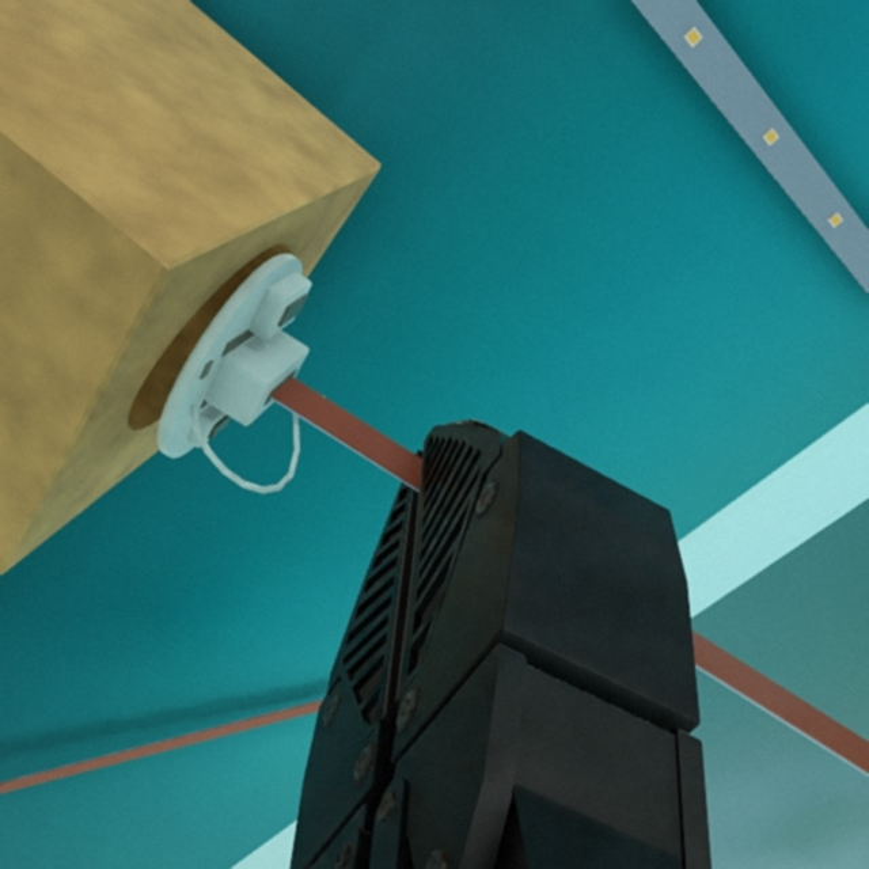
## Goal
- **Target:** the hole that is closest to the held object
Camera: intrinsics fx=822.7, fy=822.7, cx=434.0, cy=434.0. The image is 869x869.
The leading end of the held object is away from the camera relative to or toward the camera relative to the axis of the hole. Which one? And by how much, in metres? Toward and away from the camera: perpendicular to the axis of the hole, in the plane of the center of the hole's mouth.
toward, 0.002 m

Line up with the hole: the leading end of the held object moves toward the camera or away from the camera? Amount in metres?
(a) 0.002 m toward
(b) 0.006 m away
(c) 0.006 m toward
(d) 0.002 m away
d

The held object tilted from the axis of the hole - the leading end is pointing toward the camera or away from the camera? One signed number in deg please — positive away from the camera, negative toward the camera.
+3
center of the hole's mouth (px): [212, 338]
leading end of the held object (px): [227, 353]
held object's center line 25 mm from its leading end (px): [345, 427]
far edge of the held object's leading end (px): [246, 367]
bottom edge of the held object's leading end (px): [162, 451]
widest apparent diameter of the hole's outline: 241 px
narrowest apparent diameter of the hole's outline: 52 px
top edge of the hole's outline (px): [290, 248]
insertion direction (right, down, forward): [-0.77, -0.64, -0.07]
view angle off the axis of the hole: 78°
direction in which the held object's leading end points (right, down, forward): [-0.84, -0.54, -0.03]
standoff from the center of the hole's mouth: 0.004 m
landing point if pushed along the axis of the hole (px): [209, 338]
